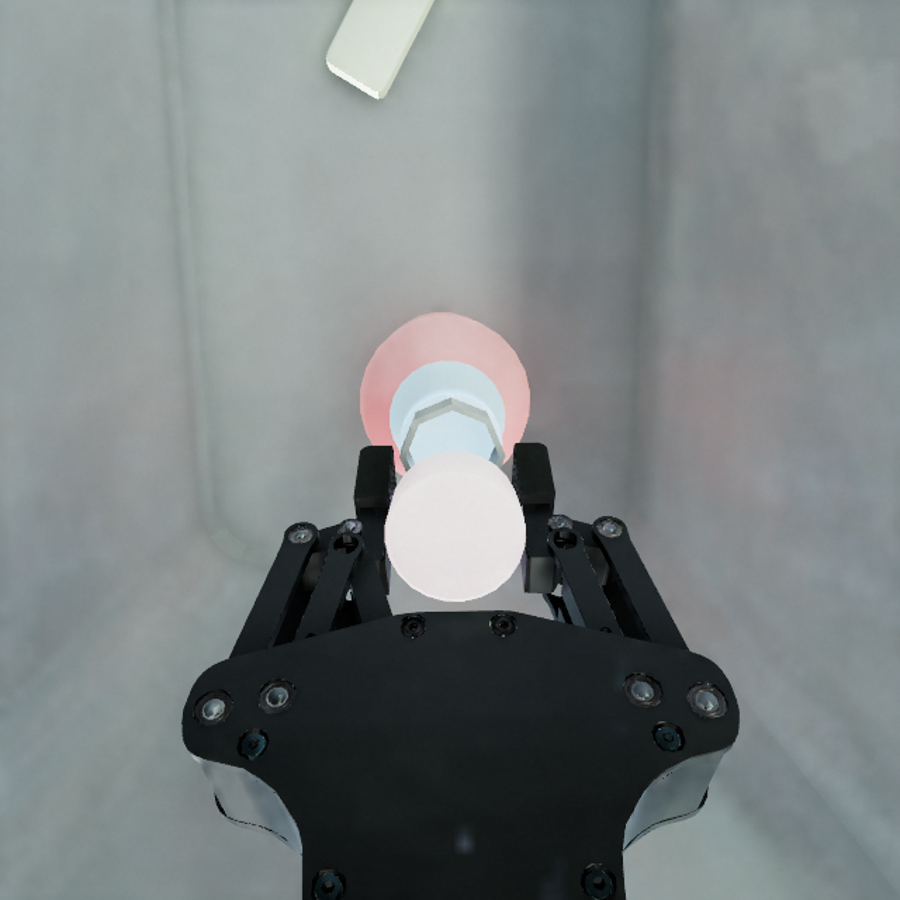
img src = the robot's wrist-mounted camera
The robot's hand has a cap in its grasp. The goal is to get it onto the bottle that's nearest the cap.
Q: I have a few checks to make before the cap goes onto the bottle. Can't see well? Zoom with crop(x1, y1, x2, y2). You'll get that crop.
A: crop(340, 340, 690, 690)
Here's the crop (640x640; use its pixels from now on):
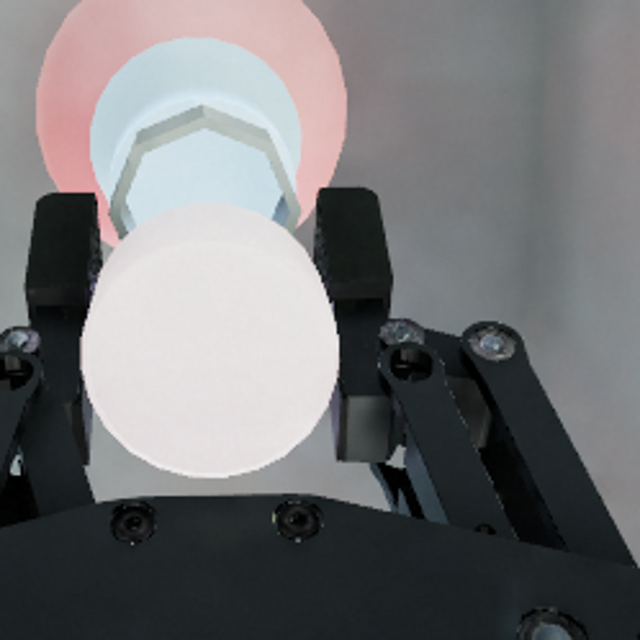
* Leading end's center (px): (209, 318)
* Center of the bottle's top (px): (205, 213)
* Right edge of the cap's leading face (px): (327, 318)
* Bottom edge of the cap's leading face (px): (208, 429)
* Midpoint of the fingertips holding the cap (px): (207, 254)
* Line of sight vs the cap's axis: 17°
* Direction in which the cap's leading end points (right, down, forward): [0.00, -0.20, 0.98]
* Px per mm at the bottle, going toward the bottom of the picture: 7.7
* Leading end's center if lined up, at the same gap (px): (205, 218)
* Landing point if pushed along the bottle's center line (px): (208, 310)

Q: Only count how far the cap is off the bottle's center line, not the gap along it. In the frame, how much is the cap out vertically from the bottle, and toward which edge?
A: 12.9 mm, toward the bottom edge

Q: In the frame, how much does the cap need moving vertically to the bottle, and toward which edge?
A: 12.9 mm, toward the top edge

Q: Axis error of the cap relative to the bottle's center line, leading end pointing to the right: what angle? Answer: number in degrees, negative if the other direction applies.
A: 1

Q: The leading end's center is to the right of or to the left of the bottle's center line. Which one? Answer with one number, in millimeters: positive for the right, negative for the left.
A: 0.4
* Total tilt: 1°
